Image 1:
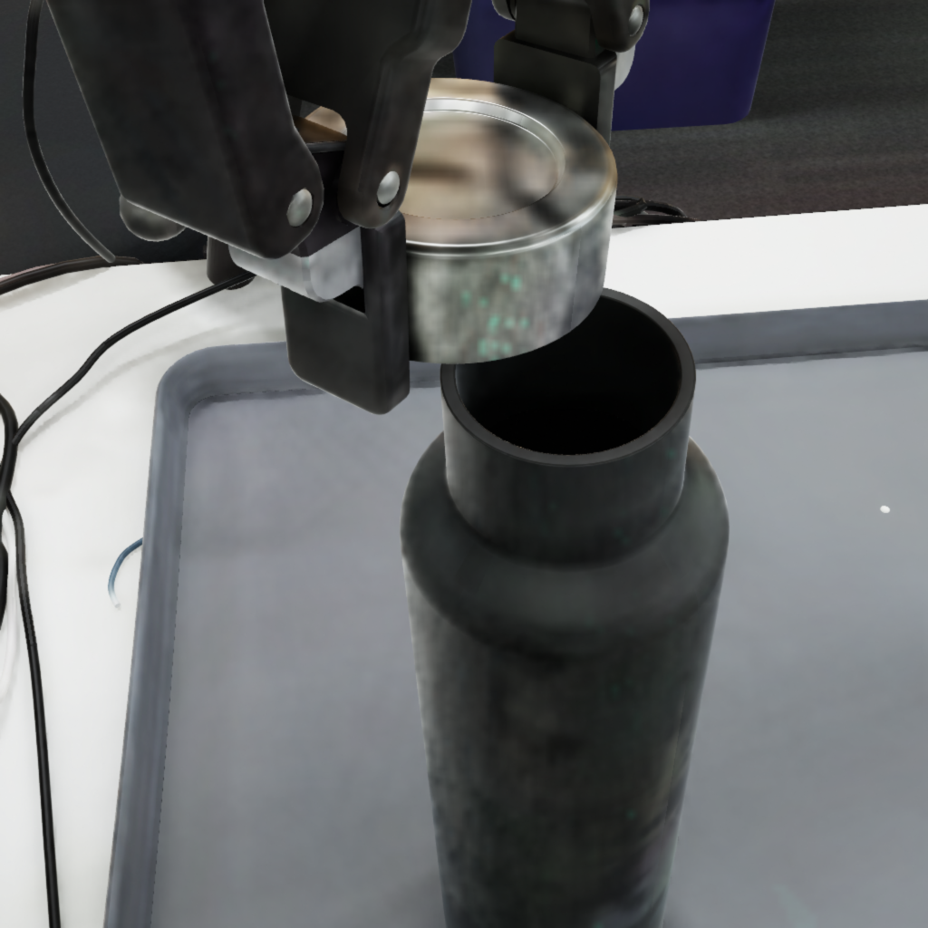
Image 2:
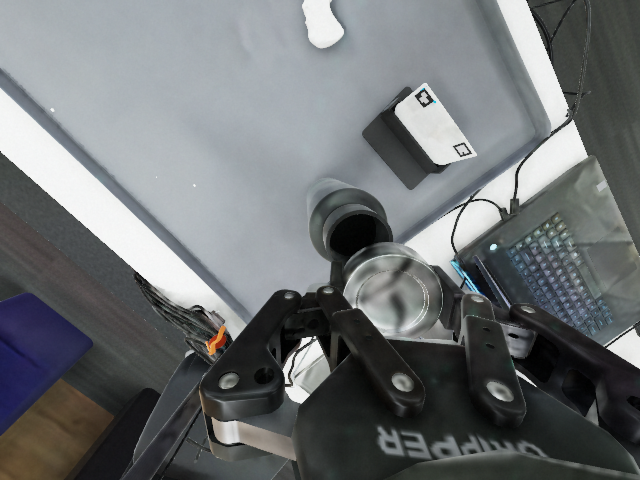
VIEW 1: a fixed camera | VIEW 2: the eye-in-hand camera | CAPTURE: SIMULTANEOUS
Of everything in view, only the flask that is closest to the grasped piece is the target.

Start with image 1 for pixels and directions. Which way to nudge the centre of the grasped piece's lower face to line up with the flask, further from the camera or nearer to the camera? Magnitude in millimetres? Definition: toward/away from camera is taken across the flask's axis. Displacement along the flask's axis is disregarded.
Nearer, 1.2 mm
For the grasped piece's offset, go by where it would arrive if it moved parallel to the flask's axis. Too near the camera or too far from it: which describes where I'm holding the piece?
Too far from it.
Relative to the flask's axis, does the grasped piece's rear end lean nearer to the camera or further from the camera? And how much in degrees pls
Further, 7°
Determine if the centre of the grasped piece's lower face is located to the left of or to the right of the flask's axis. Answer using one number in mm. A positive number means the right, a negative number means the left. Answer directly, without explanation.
-22.3
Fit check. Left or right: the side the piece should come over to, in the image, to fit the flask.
Right
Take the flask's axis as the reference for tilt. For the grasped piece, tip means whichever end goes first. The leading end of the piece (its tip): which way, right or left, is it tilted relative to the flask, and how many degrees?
Left, 4°
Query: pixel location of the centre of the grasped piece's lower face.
[445, 266]
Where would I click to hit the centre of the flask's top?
[567, 368]
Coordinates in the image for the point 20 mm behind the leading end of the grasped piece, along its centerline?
[448, 168]
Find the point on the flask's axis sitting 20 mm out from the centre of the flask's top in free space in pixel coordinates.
[569, 292]
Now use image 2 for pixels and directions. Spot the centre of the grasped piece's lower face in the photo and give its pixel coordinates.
[384, 284]
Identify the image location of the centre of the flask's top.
[359, 243]
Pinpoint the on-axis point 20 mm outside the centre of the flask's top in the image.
[366, 253]
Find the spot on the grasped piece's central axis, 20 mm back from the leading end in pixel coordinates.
[390, 300]
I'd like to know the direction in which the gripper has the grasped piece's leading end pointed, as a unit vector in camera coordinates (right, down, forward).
[0.08, -0.29, 0.96]
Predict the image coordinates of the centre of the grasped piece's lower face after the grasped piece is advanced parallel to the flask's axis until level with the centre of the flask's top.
[373, 268]
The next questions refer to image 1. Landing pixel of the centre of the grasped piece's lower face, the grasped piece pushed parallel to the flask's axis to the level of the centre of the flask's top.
[451, 367]
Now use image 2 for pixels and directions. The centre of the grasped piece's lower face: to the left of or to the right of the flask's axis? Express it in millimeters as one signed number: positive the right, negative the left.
11.3
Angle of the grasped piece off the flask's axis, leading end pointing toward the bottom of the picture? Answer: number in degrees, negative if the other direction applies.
0
